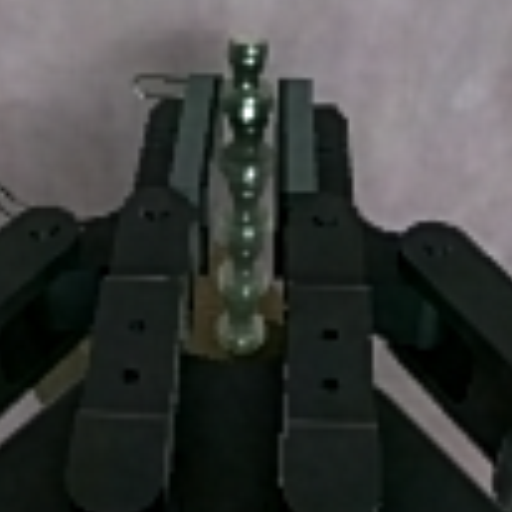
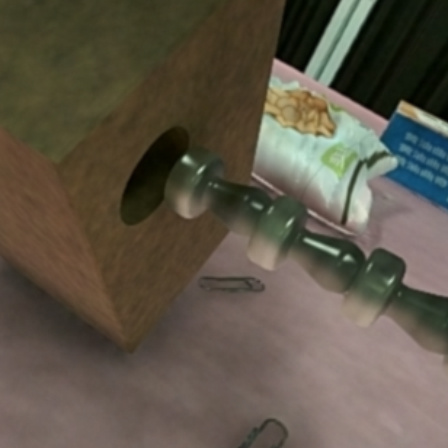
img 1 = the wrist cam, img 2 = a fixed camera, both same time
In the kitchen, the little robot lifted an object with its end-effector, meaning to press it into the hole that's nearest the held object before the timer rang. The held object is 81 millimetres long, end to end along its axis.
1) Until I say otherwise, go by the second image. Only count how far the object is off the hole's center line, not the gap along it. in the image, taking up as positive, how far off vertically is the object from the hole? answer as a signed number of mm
+2 mm

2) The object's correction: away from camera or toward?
Toward the camera.

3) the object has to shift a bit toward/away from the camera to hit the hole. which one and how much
toward, 5 mm

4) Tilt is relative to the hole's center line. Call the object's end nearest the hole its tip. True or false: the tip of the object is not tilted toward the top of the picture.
True

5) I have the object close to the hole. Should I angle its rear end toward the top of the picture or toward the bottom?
Bottom

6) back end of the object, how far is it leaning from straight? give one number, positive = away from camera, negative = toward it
-2°
